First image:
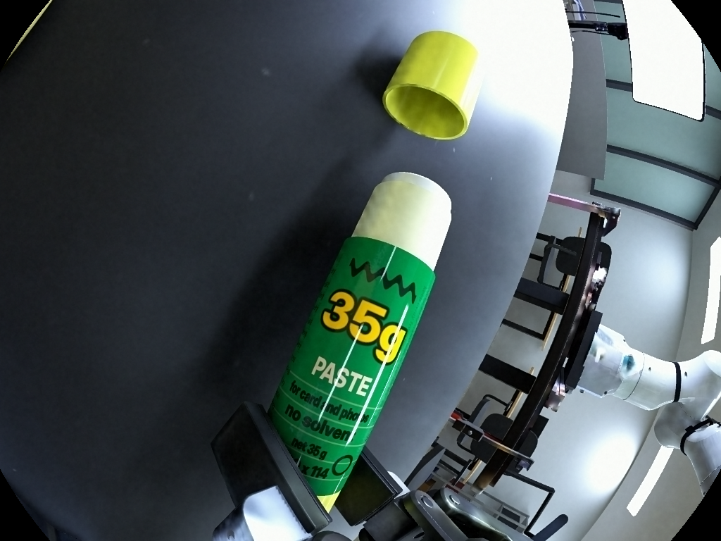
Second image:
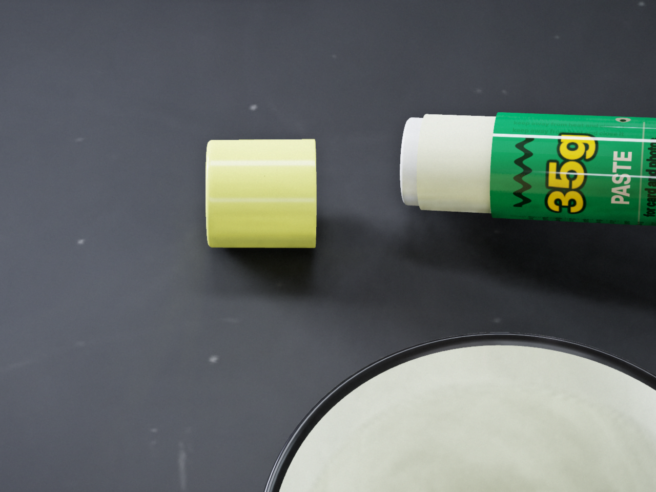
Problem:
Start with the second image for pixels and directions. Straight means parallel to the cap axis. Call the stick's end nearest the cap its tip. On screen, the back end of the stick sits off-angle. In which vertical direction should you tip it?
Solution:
Up

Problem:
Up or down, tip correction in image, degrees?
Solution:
Down 3°

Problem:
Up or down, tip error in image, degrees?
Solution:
Up 3°

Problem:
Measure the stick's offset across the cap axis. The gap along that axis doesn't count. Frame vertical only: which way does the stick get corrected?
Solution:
Toward the bottom

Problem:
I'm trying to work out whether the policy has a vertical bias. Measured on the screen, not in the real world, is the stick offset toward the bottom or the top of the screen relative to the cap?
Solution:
Top

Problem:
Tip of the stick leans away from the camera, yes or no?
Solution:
Yes

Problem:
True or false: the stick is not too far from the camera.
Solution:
False

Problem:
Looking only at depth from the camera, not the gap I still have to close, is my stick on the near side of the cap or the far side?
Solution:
It's on the far side.
